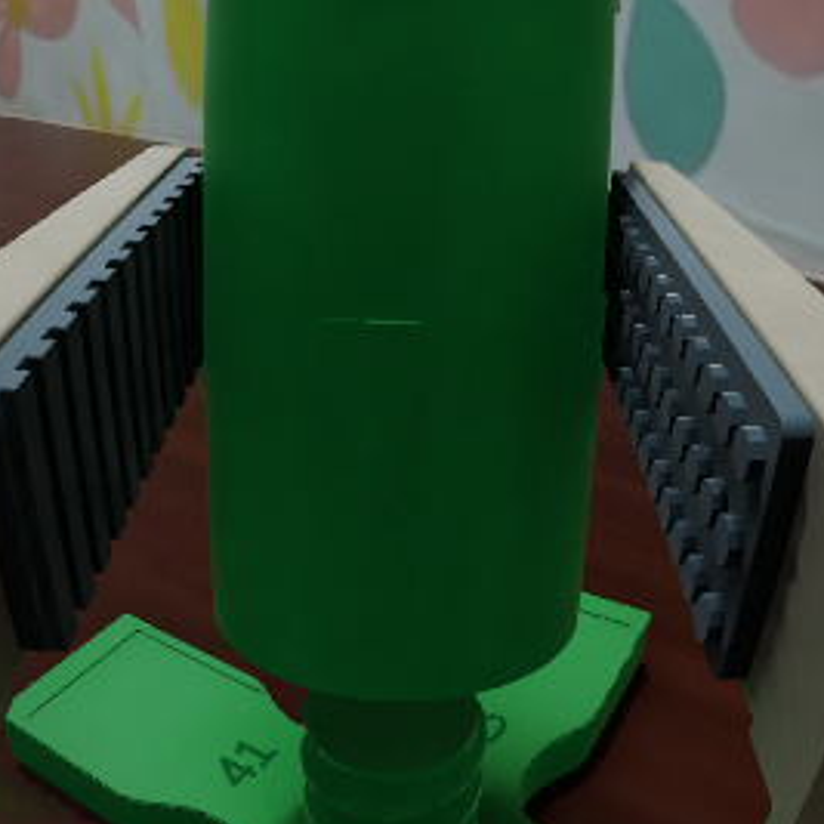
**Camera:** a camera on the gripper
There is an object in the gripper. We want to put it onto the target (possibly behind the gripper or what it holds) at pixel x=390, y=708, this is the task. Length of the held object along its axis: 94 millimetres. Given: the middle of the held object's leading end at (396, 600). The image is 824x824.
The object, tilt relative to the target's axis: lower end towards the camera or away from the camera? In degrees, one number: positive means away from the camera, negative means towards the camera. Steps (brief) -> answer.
If it were straight, the object would be seen about 50° from end-on
It's seen about 62° from end-on
Its rear end leans 62 - 50 = 12° away from the camera, so its lower end points towards the camera
Answer: -12

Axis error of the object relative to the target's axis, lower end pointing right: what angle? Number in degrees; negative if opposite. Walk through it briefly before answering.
Lower end at (396, 600)
50 mm back along its center line: (408, 158)
If it were straight, that would be at (401, 172)
The difference has a component of 7.5 px right
At about 10.26 px/mm, that's 7.5 / 10.26 = 0.7 mm
Its rear end leans asin(0.7 / 50) = 1° that way, so its lower end points left
Answer: -1

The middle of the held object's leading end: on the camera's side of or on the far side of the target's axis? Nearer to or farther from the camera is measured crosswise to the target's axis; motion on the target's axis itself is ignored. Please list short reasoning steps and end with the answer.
Lower end at (396, 600), target at (390, 708)
Gap along the axis ≈ 15.5 mm
Pushed straight on, it lands at (394, 694)
Its miss has a component of 14.1 px away from the camera
Scale that way ≈ 5.64 px/mm
Offset = 14.1 / 5.64 = 2.5 mm
Answer: far side
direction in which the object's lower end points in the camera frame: [-0.03, 0.97, 0.22]
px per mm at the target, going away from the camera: 5.7
